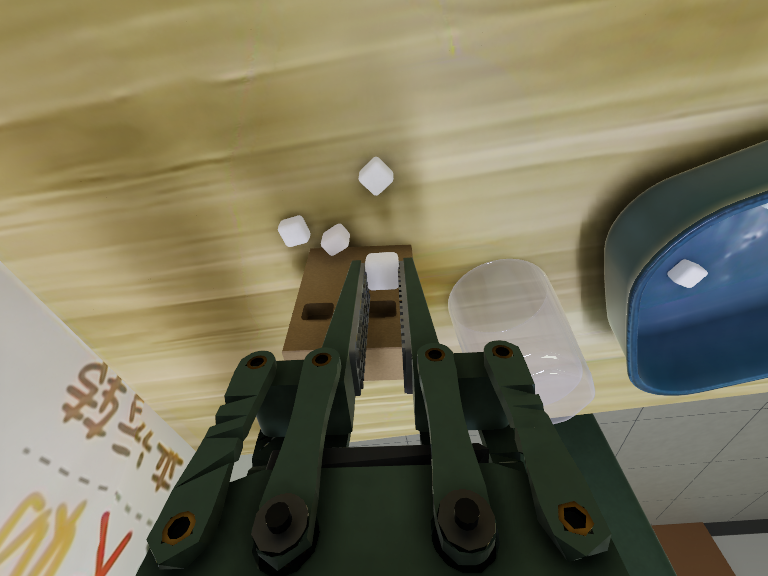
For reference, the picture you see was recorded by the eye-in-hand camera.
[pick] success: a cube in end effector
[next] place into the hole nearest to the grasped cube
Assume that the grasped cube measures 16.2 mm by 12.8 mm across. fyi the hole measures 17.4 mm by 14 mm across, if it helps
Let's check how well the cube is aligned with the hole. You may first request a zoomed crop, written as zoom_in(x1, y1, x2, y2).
zoom_in(330, 240, 440, 350)
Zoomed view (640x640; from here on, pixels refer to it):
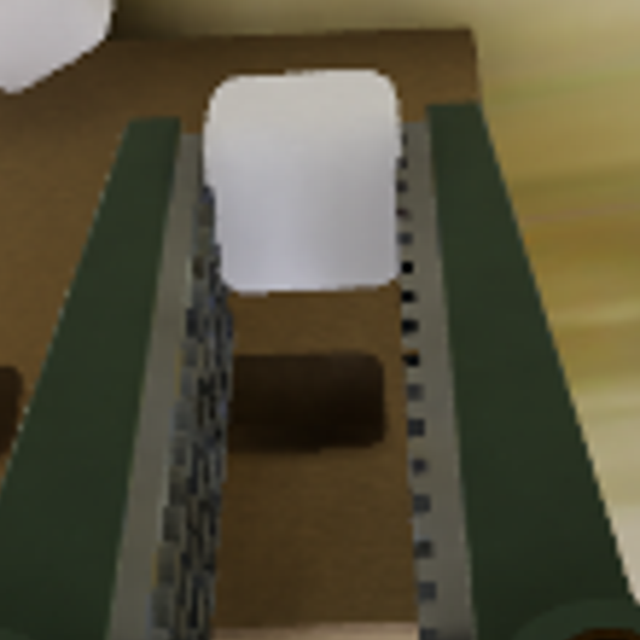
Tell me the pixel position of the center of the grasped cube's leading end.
[312, 263]
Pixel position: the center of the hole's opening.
[296, 401]
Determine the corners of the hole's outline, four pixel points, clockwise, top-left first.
[208, 356], [383, 350], [388, 448], [204, 455]
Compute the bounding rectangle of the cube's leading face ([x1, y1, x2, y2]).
[219, 225, 404, 304]
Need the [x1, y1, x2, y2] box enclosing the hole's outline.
[204, 350, 388, 455]
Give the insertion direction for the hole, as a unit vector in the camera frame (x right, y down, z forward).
[0.04, 0.77, 0.64]
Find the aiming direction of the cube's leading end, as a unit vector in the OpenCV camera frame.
[0.07, 0.86, 0.50]
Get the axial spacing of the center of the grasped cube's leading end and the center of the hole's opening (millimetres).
23 mm
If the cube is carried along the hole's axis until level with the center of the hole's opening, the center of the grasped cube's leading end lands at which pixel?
[321, 448]
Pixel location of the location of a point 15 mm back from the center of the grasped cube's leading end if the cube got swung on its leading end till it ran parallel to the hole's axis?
[305, 123]
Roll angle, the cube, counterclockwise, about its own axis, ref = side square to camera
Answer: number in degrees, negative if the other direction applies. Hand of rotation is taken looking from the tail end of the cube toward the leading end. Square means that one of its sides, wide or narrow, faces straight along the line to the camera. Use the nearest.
-3
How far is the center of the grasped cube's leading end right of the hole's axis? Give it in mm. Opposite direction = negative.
2
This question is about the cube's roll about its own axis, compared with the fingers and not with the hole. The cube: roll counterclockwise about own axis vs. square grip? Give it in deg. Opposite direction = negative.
0
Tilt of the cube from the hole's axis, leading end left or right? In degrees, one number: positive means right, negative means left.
1
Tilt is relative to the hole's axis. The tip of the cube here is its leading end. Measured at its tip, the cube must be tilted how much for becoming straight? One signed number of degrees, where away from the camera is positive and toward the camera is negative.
+9°
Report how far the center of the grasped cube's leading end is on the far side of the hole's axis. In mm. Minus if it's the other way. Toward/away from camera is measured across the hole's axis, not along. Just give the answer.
-7
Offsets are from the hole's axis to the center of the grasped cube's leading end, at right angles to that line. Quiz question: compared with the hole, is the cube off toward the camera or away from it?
Toward it
